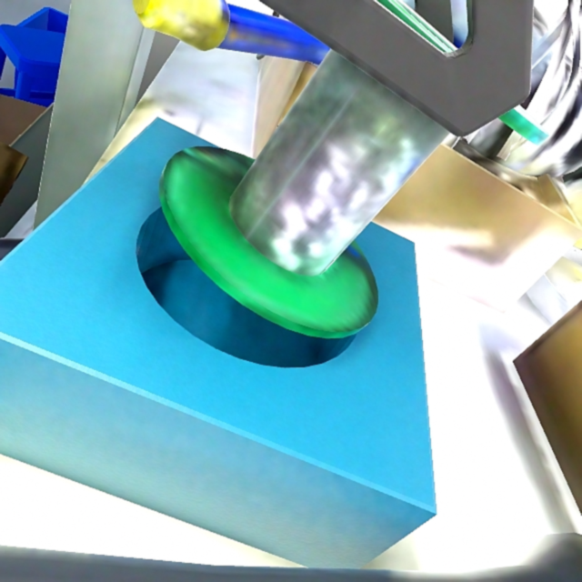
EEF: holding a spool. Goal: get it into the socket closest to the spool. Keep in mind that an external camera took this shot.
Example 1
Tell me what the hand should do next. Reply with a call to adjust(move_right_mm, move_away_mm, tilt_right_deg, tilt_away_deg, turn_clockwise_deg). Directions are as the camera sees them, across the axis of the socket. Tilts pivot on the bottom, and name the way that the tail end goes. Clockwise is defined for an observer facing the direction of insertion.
adjust(-0.6, 0.4, -9, -4, 0)
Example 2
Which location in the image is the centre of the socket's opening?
(256, 270)
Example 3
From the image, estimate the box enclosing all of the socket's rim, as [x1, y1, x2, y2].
[135, 196, 359, 367]
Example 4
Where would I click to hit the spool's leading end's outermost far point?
(297, 193)
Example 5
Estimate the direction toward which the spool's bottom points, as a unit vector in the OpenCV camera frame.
[-0.56, 0.64, 0.52]
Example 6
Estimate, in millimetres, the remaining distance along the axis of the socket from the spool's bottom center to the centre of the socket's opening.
16.0 mm
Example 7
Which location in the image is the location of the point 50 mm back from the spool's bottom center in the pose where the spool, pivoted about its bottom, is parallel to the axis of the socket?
(350, 94)
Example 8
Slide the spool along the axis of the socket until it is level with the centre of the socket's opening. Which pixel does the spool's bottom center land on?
(257, 272)
